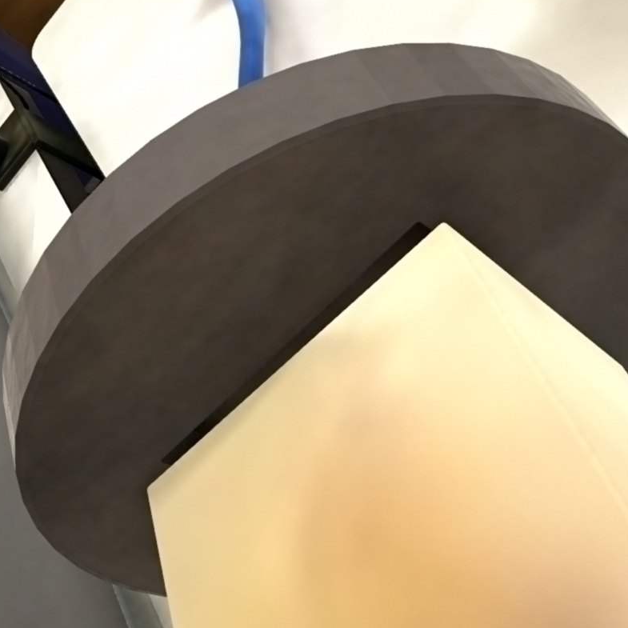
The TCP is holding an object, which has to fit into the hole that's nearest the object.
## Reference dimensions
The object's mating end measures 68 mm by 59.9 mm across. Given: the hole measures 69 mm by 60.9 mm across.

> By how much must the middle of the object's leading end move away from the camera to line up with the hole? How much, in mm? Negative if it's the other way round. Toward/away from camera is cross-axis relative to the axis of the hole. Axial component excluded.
18.0

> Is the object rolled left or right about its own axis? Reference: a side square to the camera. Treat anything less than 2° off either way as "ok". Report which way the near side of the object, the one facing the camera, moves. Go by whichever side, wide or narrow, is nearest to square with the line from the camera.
Left

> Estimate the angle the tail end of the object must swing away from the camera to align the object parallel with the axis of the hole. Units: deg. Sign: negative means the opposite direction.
4

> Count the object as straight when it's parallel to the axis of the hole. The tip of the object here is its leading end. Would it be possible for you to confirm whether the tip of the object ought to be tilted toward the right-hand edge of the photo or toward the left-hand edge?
It ought to be tilted toward the left-hand edge.

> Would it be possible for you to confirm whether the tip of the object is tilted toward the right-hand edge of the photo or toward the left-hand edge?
It is tilted toward the right-hand edge.

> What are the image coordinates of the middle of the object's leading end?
(398, 421)

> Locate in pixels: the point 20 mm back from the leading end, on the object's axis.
(440, 512)

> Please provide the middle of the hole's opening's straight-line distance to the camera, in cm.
20.3 cm

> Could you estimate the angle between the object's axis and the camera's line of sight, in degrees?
53

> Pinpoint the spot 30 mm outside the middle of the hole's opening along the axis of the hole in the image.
(442, 513)

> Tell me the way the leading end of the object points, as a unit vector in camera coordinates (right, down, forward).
[-0.32, -0.60, 0.74]

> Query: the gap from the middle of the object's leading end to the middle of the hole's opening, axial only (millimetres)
19.5

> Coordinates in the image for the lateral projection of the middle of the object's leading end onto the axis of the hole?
(419, 468)

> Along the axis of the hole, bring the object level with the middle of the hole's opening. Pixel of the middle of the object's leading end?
(357, 344)

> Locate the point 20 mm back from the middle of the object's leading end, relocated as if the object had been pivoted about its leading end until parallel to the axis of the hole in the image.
(447, 513)
